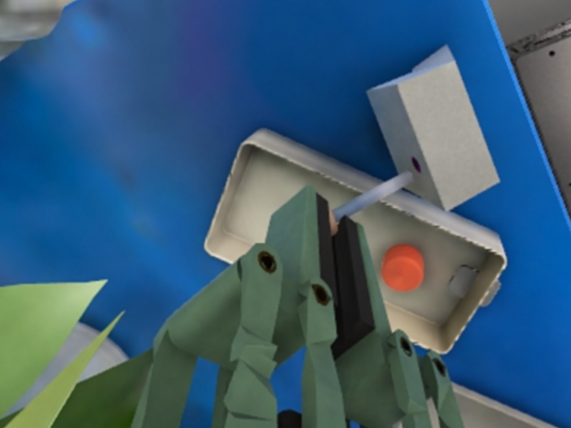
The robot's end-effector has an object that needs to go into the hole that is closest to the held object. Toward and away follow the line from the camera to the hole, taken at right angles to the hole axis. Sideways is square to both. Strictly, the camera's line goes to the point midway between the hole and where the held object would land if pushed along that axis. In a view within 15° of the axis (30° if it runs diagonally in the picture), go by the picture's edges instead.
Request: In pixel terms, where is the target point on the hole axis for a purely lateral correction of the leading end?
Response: (412, 166)

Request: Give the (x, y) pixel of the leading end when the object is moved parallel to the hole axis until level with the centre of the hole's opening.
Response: (414, 173)

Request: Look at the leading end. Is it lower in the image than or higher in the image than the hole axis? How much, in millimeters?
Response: 3.4 mm lower

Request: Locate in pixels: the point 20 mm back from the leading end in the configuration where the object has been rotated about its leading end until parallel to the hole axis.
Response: (374, 194)

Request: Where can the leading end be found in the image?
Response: (411, 175)

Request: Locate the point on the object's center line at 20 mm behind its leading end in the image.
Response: (374, 194)

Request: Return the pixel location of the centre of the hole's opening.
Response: (416, 164)

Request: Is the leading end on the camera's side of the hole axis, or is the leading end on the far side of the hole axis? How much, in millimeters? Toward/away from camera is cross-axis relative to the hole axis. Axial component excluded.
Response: Unclear from this view: somewhere between 8.0 mm to the far side and 18.0 mm to the far side. I'd look again from closer, or from another side.

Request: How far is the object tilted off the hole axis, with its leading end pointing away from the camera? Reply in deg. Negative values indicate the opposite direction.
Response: -1

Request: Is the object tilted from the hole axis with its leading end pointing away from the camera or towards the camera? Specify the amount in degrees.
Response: 1° towards

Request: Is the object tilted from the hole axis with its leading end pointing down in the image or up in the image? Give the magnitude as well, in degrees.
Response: 0°

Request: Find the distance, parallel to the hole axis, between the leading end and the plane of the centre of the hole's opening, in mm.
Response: 1.8 mm
